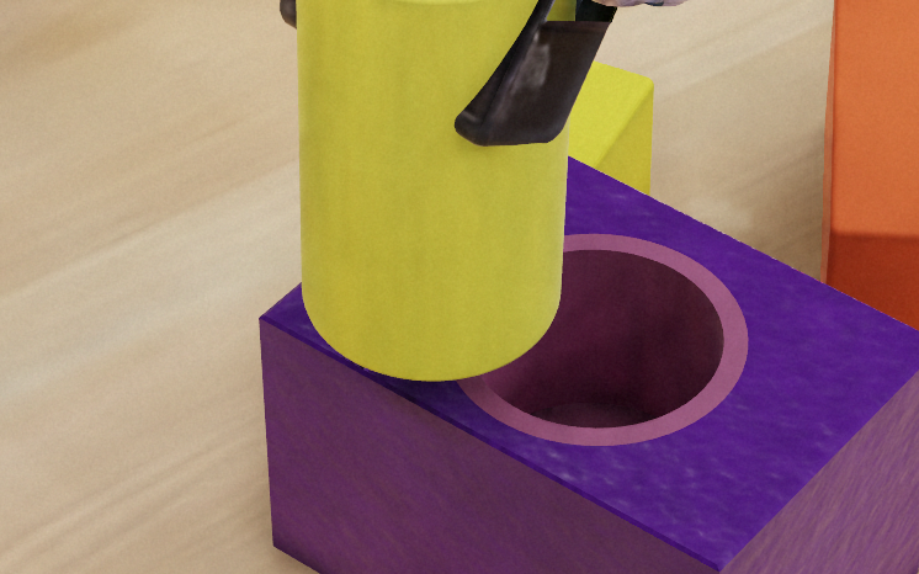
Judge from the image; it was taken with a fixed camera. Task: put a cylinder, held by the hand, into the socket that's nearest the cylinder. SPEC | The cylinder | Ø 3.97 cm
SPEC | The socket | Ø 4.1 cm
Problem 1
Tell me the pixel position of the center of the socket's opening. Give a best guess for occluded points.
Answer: (595, 336)

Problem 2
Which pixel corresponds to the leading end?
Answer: (431, 290)

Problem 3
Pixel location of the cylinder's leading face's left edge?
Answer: (301, 288)

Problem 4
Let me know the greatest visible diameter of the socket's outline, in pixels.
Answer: 257 px

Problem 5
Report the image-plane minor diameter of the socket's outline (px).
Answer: 177 px

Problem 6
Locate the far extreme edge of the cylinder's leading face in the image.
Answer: (433, 201)

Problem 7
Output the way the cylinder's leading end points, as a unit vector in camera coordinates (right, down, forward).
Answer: [-0.02, 0.70, 0.71]

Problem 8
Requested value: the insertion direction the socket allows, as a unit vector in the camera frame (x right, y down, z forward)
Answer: [0.01, 0.73, 0.68]

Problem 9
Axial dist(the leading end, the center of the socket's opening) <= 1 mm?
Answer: No

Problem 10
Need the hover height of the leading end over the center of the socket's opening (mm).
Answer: 21.0 mm

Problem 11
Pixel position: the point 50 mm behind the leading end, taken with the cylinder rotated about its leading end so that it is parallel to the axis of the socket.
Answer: (426, 37)

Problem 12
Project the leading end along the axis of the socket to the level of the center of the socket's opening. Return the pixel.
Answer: (433, 388)

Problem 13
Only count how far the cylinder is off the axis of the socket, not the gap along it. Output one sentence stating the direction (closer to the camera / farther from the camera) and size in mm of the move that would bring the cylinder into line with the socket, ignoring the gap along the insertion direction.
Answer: Move it 11.9 mm farther from the camera.

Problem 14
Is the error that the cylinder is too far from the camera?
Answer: No

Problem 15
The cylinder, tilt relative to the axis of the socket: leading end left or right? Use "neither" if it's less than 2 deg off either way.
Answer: neither

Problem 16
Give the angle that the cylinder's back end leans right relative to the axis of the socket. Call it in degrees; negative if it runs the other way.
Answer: 1

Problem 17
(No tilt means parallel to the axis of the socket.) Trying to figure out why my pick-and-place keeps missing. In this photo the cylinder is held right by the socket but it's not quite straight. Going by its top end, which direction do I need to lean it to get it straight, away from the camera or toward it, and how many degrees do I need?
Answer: Away from the camera, 2°

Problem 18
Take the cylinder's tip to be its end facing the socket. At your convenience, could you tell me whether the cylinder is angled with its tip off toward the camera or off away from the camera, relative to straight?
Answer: Away
